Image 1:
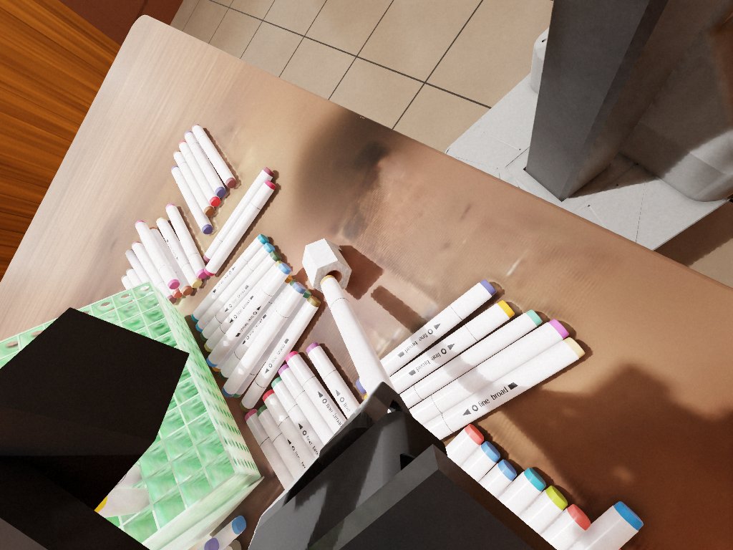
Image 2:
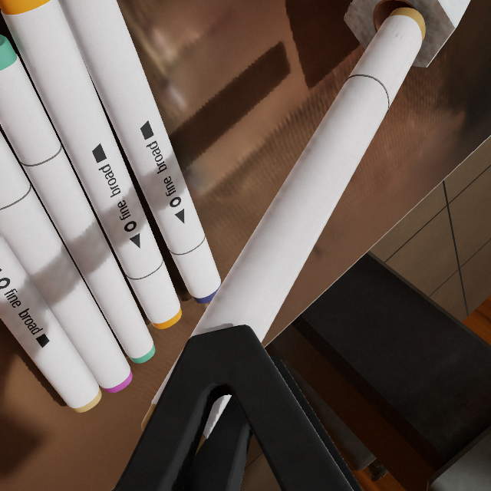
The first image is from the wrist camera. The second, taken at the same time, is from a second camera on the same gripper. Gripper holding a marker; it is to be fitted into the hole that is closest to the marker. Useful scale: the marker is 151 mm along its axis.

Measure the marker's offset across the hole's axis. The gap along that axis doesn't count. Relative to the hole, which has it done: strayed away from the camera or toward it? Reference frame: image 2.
toward
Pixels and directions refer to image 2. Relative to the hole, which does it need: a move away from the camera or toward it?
away
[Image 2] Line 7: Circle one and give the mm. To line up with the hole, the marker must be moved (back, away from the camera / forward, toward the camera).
Back, away from the camera, 5 mm
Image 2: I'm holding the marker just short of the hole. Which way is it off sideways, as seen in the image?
Right.
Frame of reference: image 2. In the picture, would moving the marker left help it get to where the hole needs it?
Yes
